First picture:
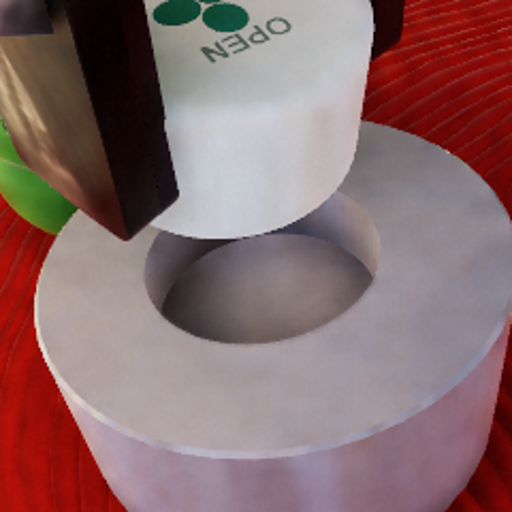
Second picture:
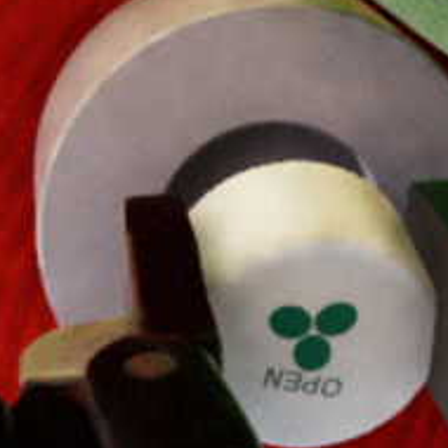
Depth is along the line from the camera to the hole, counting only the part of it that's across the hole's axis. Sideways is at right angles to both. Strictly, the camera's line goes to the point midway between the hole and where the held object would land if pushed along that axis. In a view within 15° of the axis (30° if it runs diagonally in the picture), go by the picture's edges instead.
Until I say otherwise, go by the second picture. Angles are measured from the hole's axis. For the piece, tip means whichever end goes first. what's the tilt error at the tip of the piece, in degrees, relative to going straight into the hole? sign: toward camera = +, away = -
+10°
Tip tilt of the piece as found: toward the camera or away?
As found, the tip is tilted 10° toward the camera.
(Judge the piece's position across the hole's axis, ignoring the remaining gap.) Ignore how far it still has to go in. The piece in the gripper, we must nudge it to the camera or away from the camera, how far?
Away from the camera, 2 mm.
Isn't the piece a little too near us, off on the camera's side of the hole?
Yes
